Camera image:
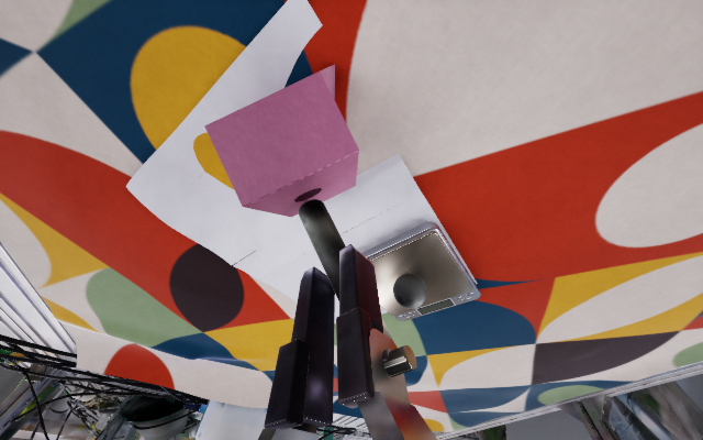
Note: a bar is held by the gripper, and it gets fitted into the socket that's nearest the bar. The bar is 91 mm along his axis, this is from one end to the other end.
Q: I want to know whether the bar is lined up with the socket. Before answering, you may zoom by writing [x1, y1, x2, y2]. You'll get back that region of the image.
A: [250, 150, 390, 290]
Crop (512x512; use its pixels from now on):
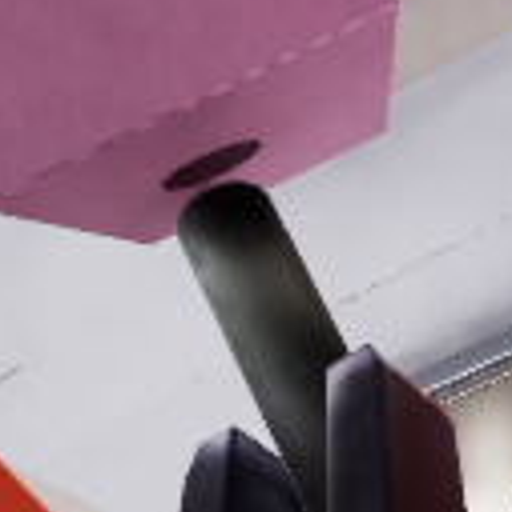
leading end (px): (212, 193)
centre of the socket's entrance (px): (212, 166)
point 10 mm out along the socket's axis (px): (241, 224)
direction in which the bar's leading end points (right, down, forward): [-0.46, -0.86, 0.24]
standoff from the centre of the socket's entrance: 3.2 mm
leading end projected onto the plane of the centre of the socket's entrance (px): (203, 174)
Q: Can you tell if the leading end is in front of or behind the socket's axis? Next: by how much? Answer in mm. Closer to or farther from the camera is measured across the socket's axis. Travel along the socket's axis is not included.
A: Can't tell exactly from this view: somewhere between 0.0 mm and 12.0 mm behind. A closer look or another angle would help.
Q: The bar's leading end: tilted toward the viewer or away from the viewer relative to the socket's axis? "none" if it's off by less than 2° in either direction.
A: away
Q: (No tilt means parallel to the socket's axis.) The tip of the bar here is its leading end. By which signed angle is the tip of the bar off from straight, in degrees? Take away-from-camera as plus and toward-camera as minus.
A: +11.7°
